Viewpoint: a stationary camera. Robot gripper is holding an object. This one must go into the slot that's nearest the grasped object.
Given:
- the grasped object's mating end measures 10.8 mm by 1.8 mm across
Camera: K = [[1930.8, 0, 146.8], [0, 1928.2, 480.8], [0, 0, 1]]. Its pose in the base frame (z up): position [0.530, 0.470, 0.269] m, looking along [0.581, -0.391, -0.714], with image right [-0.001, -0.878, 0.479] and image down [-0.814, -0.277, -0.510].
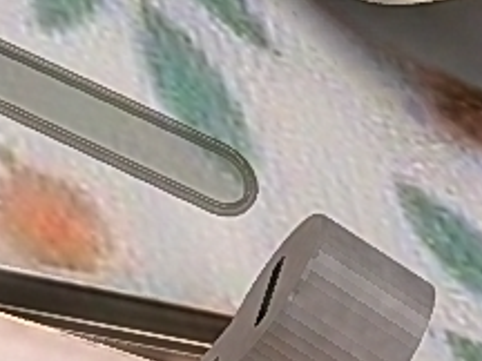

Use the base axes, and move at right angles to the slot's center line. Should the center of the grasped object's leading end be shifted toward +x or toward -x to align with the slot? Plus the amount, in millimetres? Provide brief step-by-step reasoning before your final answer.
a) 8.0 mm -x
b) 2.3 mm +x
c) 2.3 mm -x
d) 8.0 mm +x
Move toward the bottom of the picture ≈ 8.1 mm, along [-0.60, 0.19, -0.78]
Move further from the camera ≈ -4.2 mm, along [0.74, -0.23, -0.63]
x: 8.1 × -0.6 + -4.2 × 0.74 = -8.0 mm
Final answer: a
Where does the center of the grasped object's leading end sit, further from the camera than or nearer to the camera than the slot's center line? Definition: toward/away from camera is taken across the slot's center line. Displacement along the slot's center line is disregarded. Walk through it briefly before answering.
Leading end at [256, 195], slot at [269, 291]
Gap along the axis ≈ 6.3 mm
Pushed straight in, it lands at [302, 225]
Its miss has a component of 7.6 px further from the camera
Scale that way ≈ 1.82 px/mm
Offset = 7.6 / 1.82 = 4.2 mm
Final answer: Further
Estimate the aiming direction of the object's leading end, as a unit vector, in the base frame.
[-0.18, -0.98, 0.09]
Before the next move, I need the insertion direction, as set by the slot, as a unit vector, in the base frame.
[-0.30, -0.96, 0.00]
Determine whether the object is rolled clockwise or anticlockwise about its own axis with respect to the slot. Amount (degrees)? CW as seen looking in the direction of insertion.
Clockwise, 2 degrees
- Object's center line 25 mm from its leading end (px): [50, 103]
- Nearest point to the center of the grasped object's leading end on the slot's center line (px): [222, 261]
